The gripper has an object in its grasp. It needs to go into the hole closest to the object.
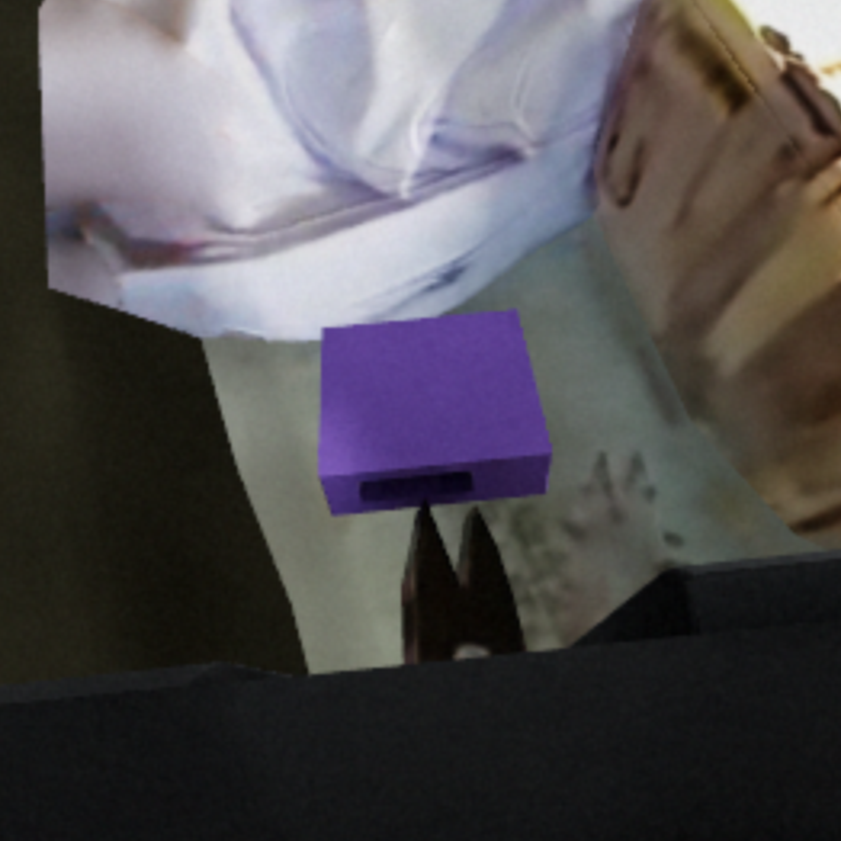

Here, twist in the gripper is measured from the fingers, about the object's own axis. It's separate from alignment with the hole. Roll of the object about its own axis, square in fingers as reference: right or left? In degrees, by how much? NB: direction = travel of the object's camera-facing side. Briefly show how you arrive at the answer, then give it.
Across its leading end, its midline runs from (419, 504) to (472, 511)
Square in the fingers, that would run from (417, 511) to (474, 503)
So it's rolled about 27° right
Answer: 27° right

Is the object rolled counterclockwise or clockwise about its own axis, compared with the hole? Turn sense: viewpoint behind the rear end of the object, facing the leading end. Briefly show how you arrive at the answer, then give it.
Across its leading end, its midline runs from (419, 504) to (472, 511)
Matched to the hole, that would run from (417, 511) to (474, 504)
So it's rolled about 24° clockwise
Answer: Clockwise

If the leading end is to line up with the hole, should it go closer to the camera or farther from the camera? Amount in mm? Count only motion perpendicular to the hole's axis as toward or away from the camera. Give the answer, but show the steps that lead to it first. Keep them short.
Leading end at (446, 507), hole at (416, 486)
Gap along the axis ≈ 3.7 mm
Pushed straight in, it lands at (444, 493)
Its miss has a component of 9.1 px farther from the camera
Scale that way ≈ 2.74 px/mm
Offset = 9.1 / 2.74 = 3.3 mm
Answer: 3.3 mm closer

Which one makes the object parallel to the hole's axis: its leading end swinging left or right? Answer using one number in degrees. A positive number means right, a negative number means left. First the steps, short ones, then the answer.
Leading end at (446, 507)
30 mm back along its center line: (463, 646)
If it were straight, that would be at (462, 646)
The difference has a component of 1.2 px right
At about 5.55 px/mm, that's 1.2 / 5.55 = 0.2 mm
Its rear end leans asin(0.2 / 30) = 0° that way
Answer: 0
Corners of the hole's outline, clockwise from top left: (356, 482), (473, 470), (473, 491), (361, 503)
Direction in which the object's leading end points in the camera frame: [-0.10, -0.78, 0.62]
